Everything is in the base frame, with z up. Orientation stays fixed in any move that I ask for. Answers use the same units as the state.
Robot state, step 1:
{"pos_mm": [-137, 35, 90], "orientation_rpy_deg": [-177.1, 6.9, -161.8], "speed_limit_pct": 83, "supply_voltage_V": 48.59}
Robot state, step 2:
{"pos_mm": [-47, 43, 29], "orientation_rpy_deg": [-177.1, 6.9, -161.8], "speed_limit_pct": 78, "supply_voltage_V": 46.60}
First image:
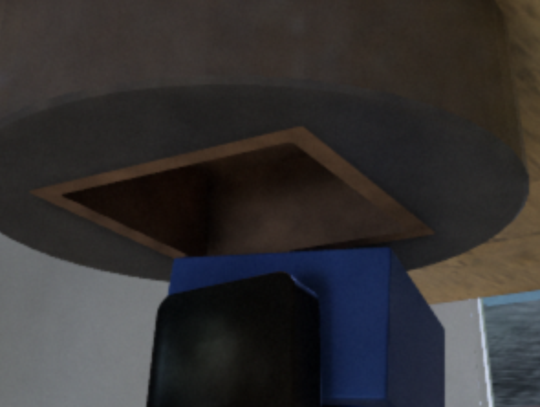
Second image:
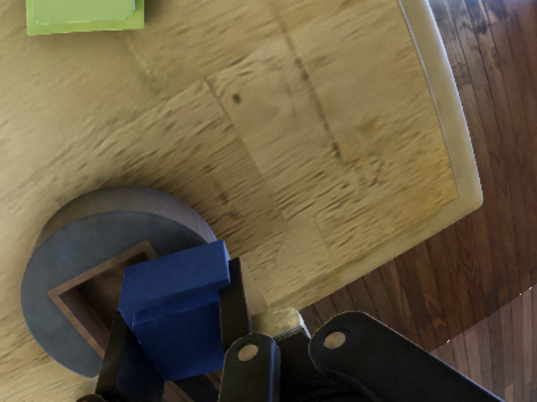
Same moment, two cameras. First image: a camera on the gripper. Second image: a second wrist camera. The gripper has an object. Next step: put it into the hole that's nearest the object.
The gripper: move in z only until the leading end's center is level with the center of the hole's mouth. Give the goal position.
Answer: [-47, 43, 24]
